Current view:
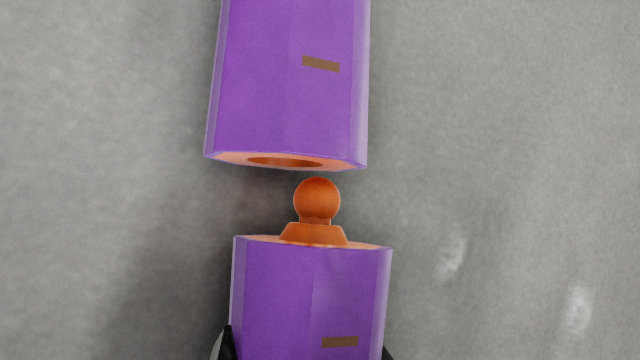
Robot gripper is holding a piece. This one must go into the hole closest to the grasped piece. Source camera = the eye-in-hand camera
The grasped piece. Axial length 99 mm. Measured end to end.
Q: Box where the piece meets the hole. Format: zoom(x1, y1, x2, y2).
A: zoom(190, 80, 440, 330)
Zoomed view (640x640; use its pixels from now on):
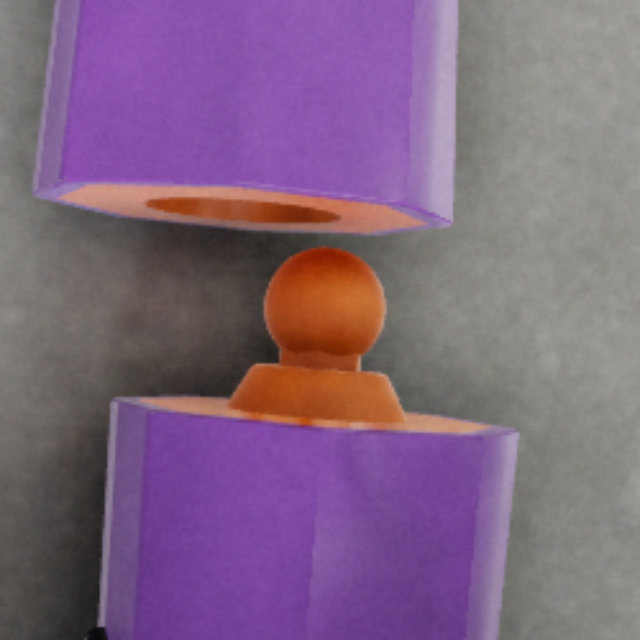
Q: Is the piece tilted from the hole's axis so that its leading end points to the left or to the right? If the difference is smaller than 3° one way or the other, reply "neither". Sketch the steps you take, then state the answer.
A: Leading end at (329, 247)
30 mm back along its center line: (302, 583)
If it were straight, that would be at (305, 582)
The difference has a component of 3.0 px to the left
At about 11.22 px/mm, that's 3.0 / 11.22 = 0.3 mm
Its rear end leans asin(0.3 / 30) = 1° that way, so its leading end points to the right
=> neither
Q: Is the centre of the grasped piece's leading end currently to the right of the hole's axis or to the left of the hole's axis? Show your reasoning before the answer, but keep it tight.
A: Leading end at (329, 247), hole at (244, 210)
Gap along the axis ≈ 2.4 mm
Pushed straight in, it lands at (331, 221)
Its miss has a component of 88.3 px to the right
Scale that way ≈ 11.23 px/mm
Offset = 88.3 / 11.23 = 7.9 mm
=> Right
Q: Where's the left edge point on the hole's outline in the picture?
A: (147, 202)
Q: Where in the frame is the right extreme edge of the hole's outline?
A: (339, 217)
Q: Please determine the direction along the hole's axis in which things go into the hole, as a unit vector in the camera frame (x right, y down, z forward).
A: [0.07, -1.00, 0.06]
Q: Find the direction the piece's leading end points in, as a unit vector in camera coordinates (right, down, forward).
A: [0.08, -0.99, 0.08]
